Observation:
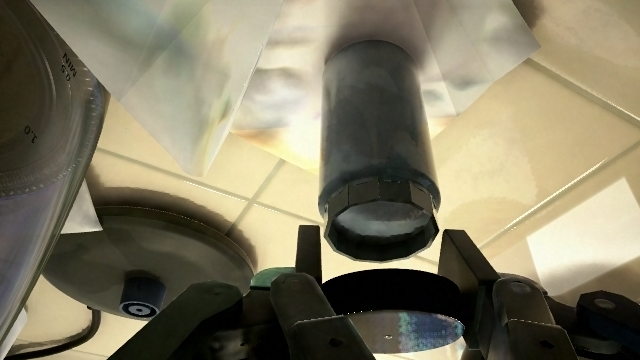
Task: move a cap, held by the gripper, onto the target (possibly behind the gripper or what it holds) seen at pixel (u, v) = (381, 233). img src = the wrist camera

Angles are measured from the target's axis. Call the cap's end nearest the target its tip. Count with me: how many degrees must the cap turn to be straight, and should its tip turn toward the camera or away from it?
8 degrees, away from the camera.
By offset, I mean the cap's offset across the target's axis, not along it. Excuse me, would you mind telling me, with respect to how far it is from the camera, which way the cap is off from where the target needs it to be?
Too far from the camera
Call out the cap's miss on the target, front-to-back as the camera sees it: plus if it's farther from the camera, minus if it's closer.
+1.9 mm
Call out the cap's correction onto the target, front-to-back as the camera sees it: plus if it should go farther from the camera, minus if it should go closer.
-1.9 mm
